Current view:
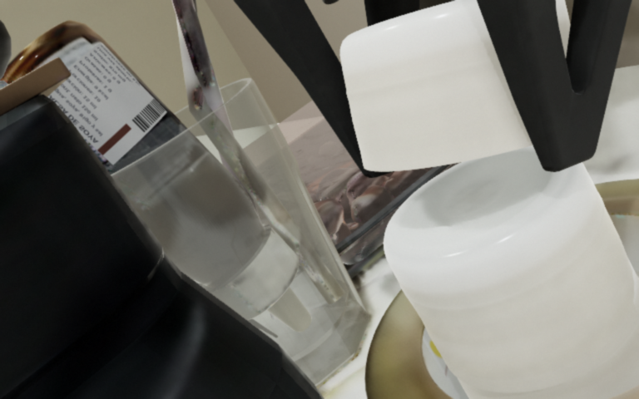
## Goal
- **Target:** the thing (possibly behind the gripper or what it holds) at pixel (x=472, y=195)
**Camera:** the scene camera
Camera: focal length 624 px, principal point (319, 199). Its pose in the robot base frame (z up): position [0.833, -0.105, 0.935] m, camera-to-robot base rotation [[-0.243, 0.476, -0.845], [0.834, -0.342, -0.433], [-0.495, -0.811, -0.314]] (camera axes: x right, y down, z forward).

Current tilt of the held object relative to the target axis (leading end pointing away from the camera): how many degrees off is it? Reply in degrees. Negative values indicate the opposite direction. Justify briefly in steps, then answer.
If it were straight, the held object would be seen about 70° from end-on
It's seen about 82° from end-on
Its back end leans 82 - 70 = 12° away from the camera, so its leading end points towards the camera
Answer: -12
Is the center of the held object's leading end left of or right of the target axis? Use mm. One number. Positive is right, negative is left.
5.3
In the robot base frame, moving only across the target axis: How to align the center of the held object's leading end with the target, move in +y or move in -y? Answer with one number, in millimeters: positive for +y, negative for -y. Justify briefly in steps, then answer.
Move right ≈ -5.3 mm, along [-0.22, 0.97, 0.00]
Move away from the camera ≈ -4.2 mm, along [-0.97, -0.22, 0.00]
y: -5.3 × 0.97 + -4.2 × -0.22 = -4.2 mm
Answer: -4.2
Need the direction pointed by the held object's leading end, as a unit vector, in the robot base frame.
[0.25, -0.20, -0.95]
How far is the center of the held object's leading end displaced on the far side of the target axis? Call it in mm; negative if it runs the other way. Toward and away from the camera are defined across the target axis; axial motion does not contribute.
4.2
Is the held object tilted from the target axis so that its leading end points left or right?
left
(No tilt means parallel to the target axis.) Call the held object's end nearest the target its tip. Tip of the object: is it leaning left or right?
Left.
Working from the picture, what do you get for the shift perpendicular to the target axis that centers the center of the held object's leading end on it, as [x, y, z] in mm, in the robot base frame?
[5.3, -4.3, 0.0]
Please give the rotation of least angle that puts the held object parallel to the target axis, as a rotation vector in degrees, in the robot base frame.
[12, 15, 0]
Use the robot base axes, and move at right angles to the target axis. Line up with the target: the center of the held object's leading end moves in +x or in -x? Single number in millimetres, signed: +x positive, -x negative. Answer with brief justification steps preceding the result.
Move right ≈ -5.3 mm, along [-0.22, 0.97, 0.00]
Move away from the camera ≈ -4.2 mm, along [-0.97, -0.22, 0.00]
x: -5.3 × -0.22 + -4.2 × -0.97 = 5.2 mm
Answer: 5.2
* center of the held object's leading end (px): (470, 142)
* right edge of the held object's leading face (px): (584, 117)
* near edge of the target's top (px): (492, 240)
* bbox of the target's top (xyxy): [382, 140, 573, 258]
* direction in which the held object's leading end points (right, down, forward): [0.24, 0.96, 0.17]
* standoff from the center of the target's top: 11.1 mm
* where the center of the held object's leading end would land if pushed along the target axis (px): (488, 179)
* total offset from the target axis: 6.8 mm
